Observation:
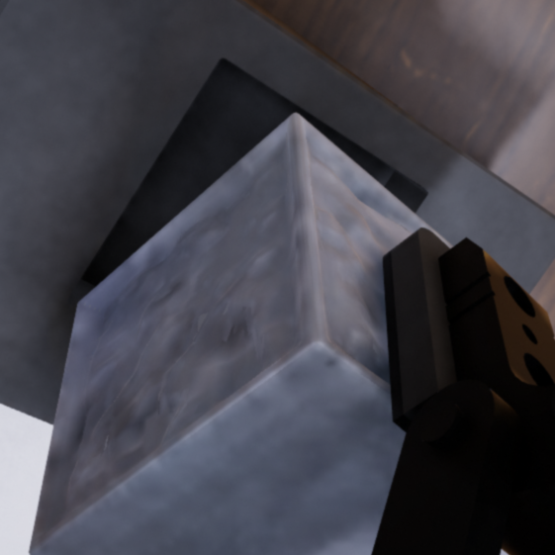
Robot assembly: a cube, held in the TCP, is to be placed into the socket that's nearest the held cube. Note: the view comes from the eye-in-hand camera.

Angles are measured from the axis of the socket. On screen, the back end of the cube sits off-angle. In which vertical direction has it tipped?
Down
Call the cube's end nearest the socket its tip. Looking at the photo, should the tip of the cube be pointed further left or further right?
It should be pointed further left.
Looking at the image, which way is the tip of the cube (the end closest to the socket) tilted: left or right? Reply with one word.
right
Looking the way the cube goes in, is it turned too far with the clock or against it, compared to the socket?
With it
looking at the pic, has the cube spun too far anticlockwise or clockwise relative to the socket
clockwise
